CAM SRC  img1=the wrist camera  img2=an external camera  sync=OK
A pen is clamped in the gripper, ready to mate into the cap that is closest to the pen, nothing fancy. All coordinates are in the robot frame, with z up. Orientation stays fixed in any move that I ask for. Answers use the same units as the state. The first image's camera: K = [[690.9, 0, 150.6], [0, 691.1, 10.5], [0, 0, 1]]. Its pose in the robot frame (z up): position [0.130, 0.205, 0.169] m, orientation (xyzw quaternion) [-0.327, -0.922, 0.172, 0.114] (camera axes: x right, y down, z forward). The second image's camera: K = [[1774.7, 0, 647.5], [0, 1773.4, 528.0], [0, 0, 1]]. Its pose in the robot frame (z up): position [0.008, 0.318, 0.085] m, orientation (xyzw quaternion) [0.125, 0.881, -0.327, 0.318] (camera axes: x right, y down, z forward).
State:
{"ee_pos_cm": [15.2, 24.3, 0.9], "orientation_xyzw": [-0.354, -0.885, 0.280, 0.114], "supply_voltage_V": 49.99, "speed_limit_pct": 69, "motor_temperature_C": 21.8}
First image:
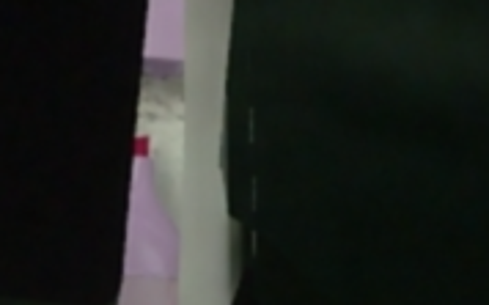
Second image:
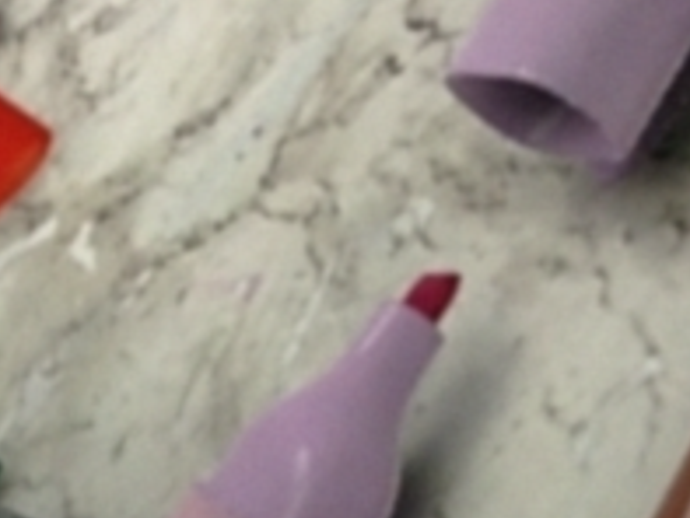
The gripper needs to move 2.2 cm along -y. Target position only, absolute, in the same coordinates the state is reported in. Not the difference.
[15.2, 22.1, 0.9]
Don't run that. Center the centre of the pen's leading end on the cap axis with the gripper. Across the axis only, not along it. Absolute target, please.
[14.9, 24.6, 1.2]
